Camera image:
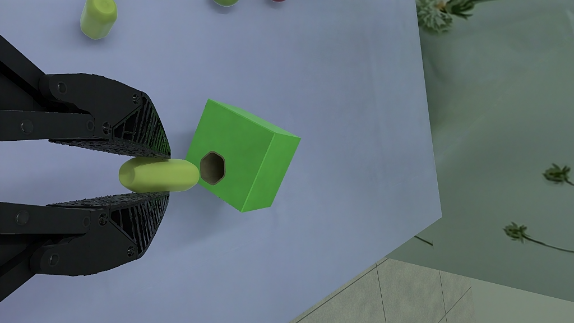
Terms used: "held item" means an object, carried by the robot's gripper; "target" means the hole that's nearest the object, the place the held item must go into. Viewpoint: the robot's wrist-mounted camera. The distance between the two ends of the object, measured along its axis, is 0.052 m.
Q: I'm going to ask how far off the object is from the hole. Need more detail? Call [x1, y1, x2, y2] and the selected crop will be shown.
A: [70, 60, 270, 260]
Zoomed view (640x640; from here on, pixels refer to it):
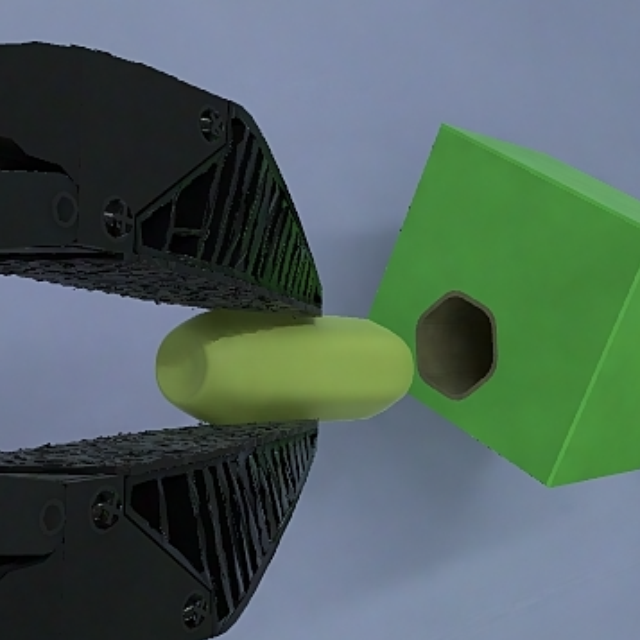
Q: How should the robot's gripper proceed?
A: Swing the object's rear end 3 degrees to the far side, pivoting on its leading end. Shift the object 0.0052 m toward the top of the picture and 0.0030 m to the far side. Then push it straight in.
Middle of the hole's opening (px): [455, 345]
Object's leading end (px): [389, 369]
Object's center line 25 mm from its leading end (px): [302, 367]
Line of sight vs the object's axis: 40 degrees
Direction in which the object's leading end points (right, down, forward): [0.40, 0.05, 0.92]
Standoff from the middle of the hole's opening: 0.0253 m
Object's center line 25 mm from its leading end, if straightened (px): [297, 371]
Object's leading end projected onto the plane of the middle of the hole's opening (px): [465, 367]
